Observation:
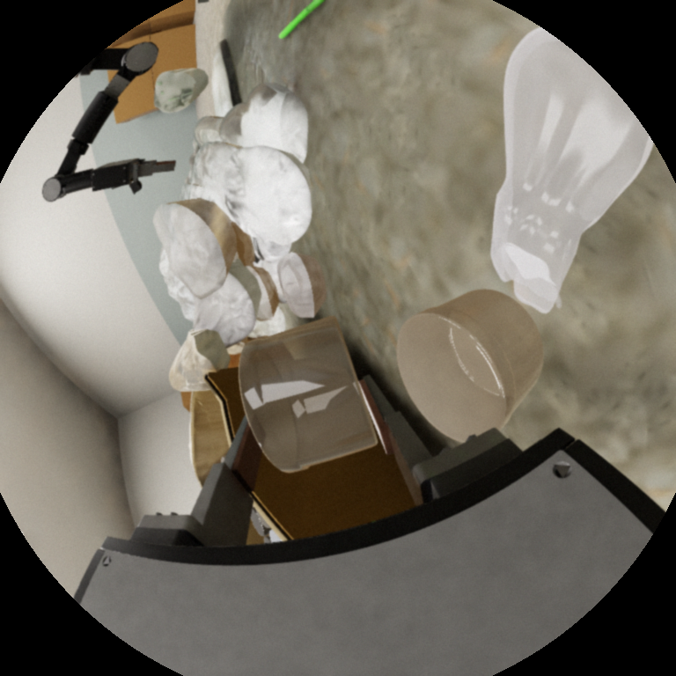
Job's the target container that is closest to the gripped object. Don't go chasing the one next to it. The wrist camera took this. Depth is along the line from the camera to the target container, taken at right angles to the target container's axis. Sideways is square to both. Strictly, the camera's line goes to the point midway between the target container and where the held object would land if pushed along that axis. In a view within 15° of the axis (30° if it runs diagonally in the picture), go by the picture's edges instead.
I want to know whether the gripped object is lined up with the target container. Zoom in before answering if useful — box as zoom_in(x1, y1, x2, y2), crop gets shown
zoom_in(210, 210, 610, 610)
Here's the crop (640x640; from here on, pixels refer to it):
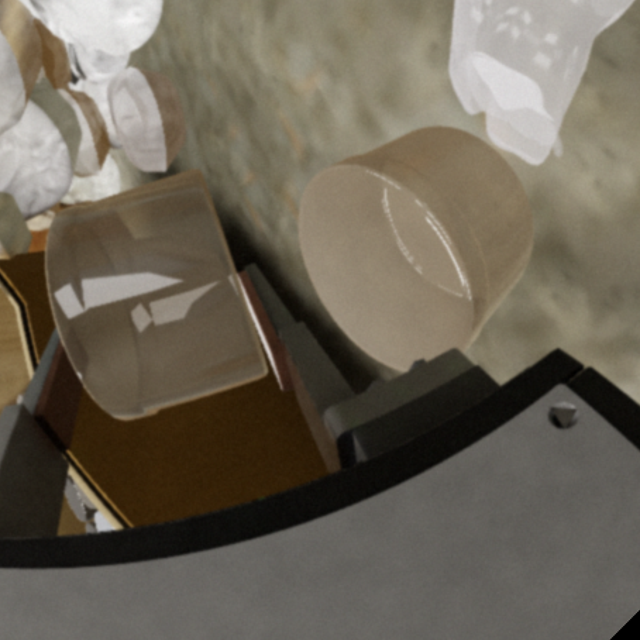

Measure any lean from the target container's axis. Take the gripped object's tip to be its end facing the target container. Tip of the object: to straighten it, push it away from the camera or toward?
Away

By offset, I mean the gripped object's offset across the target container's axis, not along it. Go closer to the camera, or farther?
Closer.

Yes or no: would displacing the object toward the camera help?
Yes

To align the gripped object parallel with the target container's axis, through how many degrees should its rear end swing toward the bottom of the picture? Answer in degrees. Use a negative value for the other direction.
11

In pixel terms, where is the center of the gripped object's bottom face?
[234, 271]

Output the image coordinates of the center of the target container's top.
[370, 279]

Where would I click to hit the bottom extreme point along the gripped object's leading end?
[269, 373]

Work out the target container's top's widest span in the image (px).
233 px

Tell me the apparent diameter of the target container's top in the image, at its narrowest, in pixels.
141 px

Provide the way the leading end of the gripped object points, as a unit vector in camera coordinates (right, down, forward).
[0.95, -0.32, -0.01]

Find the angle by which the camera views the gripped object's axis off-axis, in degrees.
89°

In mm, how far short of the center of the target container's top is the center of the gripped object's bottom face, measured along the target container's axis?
39 mm

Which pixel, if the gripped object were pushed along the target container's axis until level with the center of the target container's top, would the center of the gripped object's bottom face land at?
[306, 232]

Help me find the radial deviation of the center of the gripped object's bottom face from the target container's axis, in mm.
40 mm
